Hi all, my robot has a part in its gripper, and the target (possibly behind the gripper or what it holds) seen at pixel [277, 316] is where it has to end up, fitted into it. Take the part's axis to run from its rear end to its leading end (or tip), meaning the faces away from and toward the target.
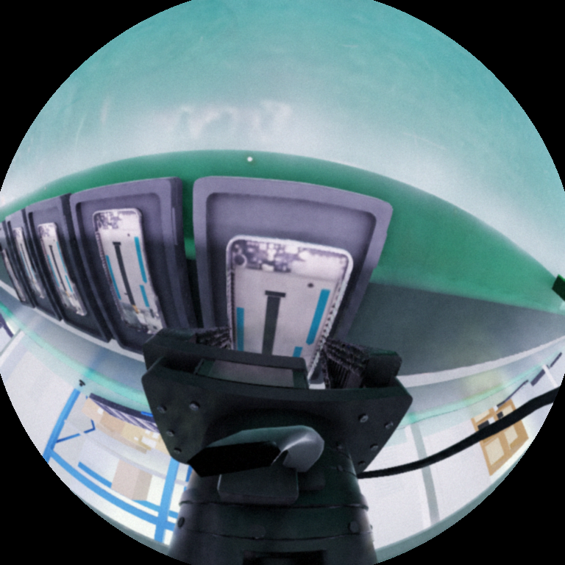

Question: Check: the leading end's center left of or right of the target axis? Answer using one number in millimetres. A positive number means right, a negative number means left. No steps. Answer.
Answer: 1.1
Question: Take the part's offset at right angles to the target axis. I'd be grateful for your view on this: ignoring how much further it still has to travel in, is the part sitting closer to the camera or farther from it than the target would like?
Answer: closer
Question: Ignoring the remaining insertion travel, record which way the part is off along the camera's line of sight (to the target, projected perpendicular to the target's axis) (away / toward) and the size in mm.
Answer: Toward, 12.5 mm
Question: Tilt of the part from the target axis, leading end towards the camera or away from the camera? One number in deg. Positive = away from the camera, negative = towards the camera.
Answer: 0
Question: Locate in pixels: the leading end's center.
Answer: (277, 337)
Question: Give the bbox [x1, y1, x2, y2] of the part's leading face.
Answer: [229, 231, 353, 388]
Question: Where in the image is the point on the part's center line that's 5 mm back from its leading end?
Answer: (276, 341)
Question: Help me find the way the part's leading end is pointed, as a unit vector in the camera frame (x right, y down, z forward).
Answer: [0.04, -0.53, 0.85]
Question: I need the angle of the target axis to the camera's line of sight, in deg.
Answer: 41°
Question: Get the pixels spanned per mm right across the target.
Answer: 1.0
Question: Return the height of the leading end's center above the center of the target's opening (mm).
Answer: 39.2 mm
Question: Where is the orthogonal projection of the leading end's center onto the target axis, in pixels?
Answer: (275, 346)
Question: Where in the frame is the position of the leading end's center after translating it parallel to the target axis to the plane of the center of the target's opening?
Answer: (279, 307)
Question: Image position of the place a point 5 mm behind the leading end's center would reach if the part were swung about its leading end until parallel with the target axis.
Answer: (276, 341)
